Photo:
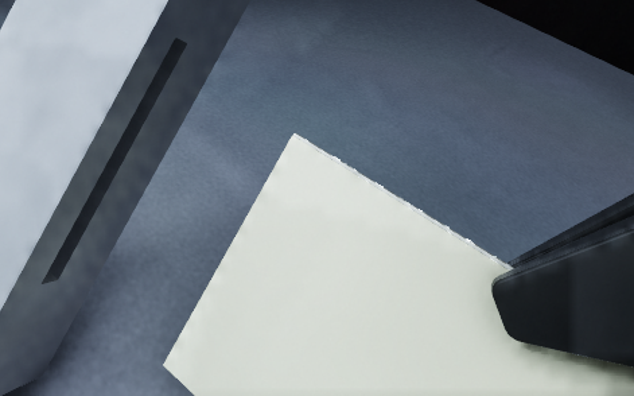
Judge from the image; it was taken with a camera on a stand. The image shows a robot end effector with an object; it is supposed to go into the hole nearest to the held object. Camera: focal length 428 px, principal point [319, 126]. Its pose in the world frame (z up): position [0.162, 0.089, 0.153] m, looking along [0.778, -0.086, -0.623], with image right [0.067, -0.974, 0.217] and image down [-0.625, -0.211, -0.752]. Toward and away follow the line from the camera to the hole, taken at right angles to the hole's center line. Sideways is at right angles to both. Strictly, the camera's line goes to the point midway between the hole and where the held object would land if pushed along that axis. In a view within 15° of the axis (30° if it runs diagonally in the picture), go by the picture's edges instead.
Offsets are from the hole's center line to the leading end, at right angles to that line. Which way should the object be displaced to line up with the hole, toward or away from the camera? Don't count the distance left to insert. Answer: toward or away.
toward
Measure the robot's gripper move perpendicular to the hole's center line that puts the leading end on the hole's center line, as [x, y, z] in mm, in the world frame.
[-5.0, 2.8, 9.6]
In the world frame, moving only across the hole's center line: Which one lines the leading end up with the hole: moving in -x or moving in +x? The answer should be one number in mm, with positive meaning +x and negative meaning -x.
-5.0
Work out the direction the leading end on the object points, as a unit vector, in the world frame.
[0.50, 0.87, -0.01]
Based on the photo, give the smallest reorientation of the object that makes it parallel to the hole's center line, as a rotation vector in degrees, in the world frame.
[0, 0, 0]
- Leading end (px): [228, 249]
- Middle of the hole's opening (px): [114, 163]
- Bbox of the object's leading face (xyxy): [162, 133, 296, 363]
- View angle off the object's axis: 71°
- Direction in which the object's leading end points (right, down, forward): [-0.81, -0.49, 0.32]
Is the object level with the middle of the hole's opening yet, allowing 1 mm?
No
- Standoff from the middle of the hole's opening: 33.7 mm
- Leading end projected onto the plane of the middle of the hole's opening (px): [135, 177]
